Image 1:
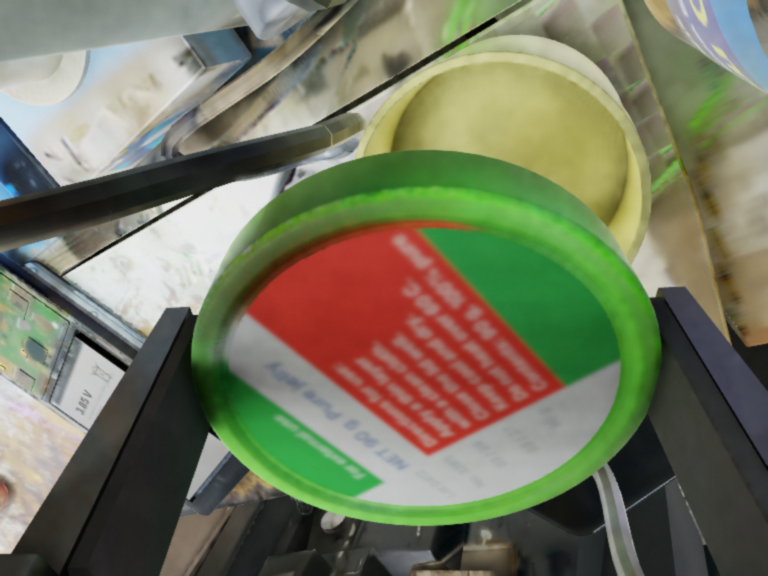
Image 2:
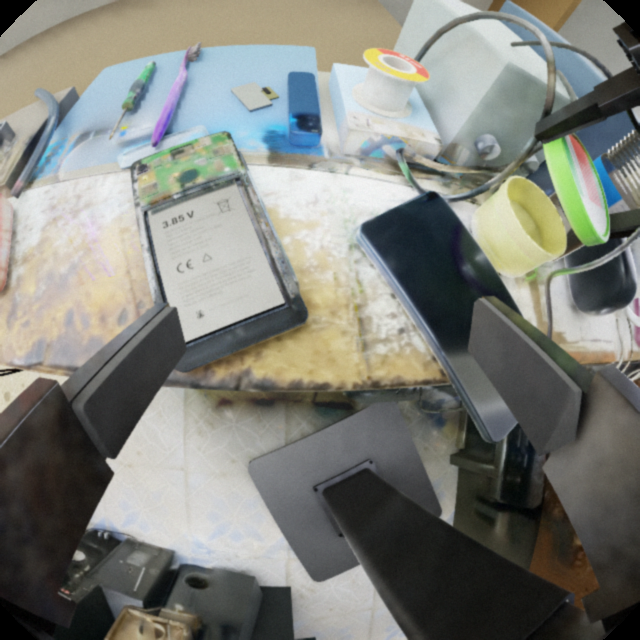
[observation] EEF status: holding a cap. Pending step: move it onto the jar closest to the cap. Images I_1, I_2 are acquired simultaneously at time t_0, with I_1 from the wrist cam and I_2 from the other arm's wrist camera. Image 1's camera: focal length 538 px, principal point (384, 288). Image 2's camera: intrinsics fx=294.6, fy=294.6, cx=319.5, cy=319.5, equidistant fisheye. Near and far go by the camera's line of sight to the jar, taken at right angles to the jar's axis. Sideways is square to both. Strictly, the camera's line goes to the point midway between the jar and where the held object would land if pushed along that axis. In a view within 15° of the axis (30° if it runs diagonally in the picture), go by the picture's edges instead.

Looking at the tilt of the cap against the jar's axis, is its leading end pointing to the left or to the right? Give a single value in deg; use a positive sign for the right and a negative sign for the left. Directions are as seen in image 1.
-16

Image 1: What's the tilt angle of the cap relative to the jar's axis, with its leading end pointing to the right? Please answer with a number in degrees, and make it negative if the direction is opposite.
-16
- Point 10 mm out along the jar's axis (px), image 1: (482, 228)
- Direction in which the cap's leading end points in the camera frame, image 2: [-0.32, 0.01, 0.95]
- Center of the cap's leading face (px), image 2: (573, 187)
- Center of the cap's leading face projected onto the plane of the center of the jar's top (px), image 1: (459, 250)

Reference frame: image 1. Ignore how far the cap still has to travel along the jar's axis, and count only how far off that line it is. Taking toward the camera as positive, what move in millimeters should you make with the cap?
11.5 mm

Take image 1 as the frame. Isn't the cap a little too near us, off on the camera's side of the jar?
No

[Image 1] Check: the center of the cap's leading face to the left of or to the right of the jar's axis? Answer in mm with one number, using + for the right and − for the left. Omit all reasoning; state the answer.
-3.0

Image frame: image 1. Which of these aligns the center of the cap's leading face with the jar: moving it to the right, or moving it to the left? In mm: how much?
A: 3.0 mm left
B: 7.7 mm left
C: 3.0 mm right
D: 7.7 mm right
C
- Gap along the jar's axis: 39.7 mm
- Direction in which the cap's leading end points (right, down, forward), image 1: [0.03, -0.58, 0.81]

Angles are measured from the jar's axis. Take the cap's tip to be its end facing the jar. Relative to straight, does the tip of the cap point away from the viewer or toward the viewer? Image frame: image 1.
toward

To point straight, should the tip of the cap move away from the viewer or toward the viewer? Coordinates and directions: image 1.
away
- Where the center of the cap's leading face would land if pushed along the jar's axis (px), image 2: (532, 217)
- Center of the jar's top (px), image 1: (488, 211)
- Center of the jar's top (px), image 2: (539, 213)
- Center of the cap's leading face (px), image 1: (419, 348)
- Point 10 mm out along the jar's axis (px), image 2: (548, 206)

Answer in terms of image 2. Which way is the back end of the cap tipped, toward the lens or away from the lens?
Away from the lens

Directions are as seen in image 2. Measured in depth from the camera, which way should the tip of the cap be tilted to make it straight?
Away from the camera
